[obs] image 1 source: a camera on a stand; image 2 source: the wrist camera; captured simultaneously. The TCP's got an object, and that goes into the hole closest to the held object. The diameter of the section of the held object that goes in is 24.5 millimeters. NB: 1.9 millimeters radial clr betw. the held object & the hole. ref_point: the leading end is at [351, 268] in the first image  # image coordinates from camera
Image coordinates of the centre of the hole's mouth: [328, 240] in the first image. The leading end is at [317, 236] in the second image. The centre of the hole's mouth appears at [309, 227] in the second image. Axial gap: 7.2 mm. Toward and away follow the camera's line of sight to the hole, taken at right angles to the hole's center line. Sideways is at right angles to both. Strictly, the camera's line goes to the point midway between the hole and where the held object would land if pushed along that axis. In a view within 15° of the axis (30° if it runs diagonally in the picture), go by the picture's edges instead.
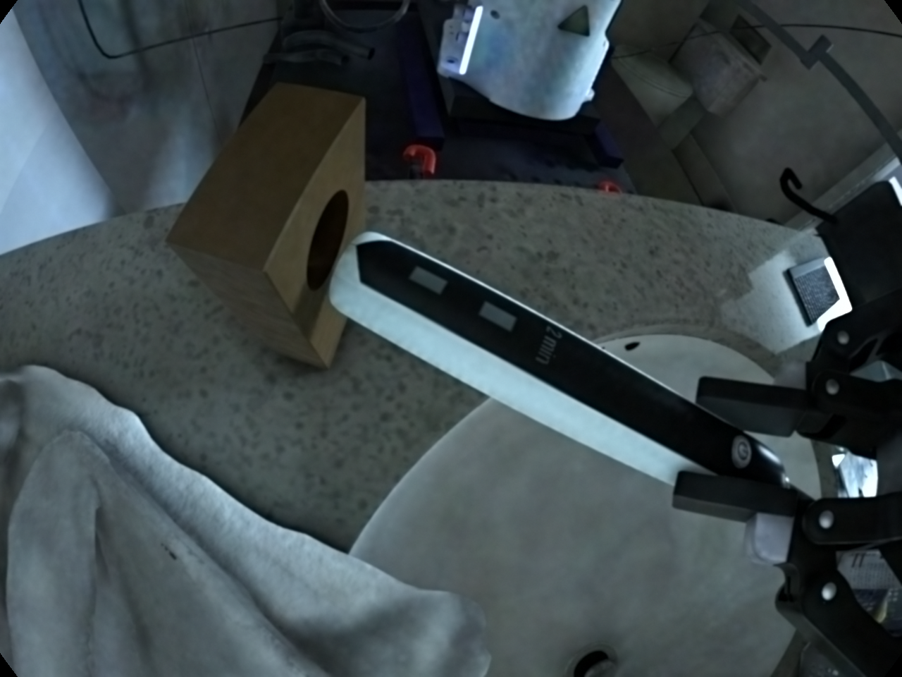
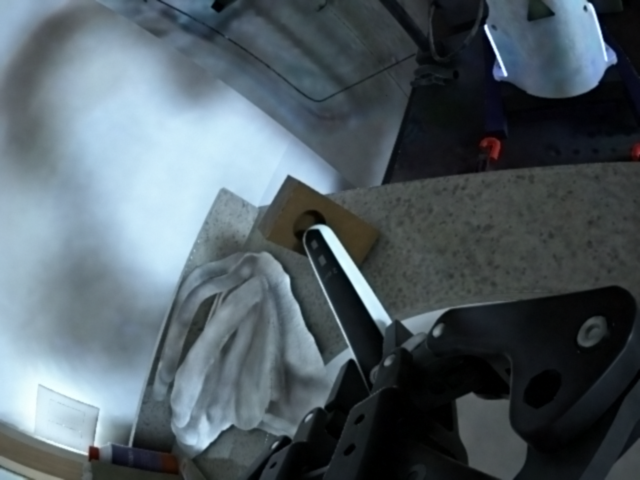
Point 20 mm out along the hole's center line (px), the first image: [400, 262]
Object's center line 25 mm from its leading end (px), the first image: [432, 309]
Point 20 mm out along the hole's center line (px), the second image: [321, 236]
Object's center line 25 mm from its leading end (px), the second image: [327, 255]
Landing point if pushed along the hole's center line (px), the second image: [313, 233]
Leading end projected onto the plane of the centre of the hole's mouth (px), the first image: [326, 261]
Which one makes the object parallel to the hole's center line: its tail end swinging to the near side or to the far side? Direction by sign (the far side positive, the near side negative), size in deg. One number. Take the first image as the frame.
8.5
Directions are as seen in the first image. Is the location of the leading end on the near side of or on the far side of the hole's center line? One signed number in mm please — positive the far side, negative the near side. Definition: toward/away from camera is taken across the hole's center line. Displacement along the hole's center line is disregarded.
4.1
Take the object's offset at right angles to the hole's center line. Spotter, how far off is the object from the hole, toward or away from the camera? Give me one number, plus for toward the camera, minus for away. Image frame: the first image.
-4.1 mm
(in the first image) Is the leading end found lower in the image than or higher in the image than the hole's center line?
Lower
